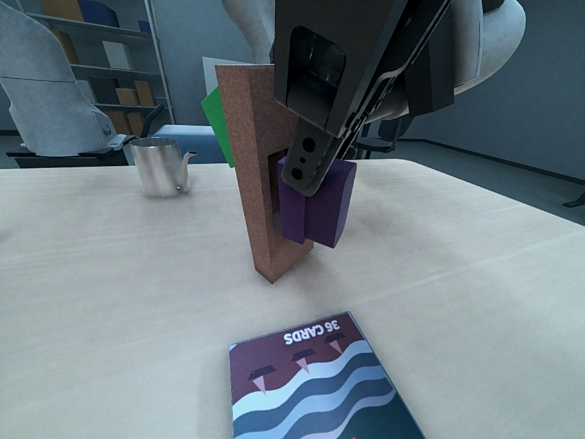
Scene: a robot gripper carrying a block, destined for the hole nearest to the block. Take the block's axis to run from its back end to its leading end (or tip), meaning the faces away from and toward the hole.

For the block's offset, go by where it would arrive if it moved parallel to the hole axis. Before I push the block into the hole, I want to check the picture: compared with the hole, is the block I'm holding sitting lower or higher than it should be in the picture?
lower
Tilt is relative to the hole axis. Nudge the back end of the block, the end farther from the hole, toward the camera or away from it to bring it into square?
Toward the camera
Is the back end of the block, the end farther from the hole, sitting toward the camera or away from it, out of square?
Away from it
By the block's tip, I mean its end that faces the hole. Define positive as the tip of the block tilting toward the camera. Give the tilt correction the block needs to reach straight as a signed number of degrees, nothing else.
-11
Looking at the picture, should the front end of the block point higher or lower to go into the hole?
higher
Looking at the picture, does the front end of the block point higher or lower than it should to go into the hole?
lower
